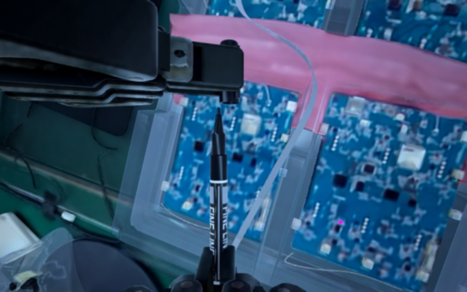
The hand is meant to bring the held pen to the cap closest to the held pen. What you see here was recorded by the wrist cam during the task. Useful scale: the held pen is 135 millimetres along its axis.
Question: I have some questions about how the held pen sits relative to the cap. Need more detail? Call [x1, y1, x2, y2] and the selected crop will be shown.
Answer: [160, 70, 260, 170]
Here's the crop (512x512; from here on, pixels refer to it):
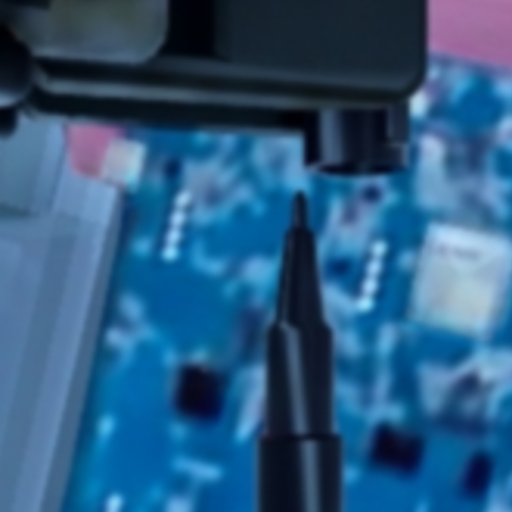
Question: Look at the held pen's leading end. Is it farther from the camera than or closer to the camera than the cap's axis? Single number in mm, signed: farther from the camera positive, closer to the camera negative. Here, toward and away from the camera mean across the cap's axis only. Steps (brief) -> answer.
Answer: Leading end at (300, 190), cap at (354, 168)
Gap along the axis ≈ 1.7 mm
Pushed straight in, it lands at (300, 174)
Its miss has a component of 6.8 px farther from the camera
Scale that way ≈ 1.45 px/mm
Offset = 6.8 / 1.45 = 4.7 mm
Answer: +4.7
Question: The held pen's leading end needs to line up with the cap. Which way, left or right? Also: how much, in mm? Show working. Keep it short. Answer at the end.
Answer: Leading end at (300, 190), cap at (354, 168)
Gap along the axis ≈ 1.7 mm
Pushed straight in, it lands at (300, 174)
Its miss has a component of 54.6 px left
Scale that way ≈ 9.42 px/mm
Offset = 54.6 / 9.42 = 5.8 mm
Answer: 5.8 mm right
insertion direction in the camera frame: [0.01, -1.00, -0.01]
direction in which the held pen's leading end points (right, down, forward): [0.00, -1.00, -0.04]
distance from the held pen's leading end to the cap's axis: 7.5 mm
